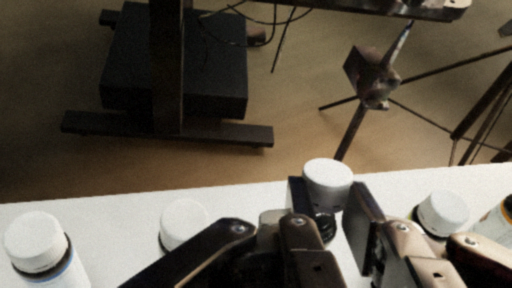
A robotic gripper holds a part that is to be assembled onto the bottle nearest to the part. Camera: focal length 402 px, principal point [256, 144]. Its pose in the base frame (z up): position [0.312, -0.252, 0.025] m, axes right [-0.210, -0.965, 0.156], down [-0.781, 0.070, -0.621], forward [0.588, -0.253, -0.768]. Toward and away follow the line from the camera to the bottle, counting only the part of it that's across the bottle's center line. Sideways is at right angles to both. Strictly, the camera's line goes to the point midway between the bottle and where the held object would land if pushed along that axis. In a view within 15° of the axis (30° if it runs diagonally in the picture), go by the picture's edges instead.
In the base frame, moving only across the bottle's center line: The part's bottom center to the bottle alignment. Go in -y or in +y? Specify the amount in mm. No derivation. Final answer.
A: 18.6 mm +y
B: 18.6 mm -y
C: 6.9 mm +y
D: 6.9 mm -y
D

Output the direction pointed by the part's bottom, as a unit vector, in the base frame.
[-0.35, 0.00, -0.94]

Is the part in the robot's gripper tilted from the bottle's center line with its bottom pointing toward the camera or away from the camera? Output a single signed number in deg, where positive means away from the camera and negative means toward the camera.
-15

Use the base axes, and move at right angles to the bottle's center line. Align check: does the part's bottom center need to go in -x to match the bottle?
no

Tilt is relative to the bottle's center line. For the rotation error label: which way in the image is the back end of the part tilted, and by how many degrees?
Left, 14°

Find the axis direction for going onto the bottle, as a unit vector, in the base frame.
[0.00, 0.00, -1.00]

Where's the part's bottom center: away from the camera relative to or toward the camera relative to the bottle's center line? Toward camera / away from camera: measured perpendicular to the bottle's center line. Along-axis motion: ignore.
toward

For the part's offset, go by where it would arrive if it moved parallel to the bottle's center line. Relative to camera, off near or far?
Near
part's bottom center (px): [322, 197]
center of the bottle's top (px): [319, 214]
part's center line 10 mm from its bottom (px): [326, 178]
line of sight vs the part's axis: 53°
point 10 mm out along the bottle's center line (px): [325, 204]
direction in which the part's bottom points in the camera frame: [-0.07, 0.85, 0.52]
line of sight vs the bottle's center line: 34°
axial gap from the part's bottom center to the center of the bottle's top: 24.2 mm
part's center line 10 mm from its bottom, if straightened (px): [329, 184]
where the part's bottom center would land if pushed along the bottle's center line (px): [308, 224]
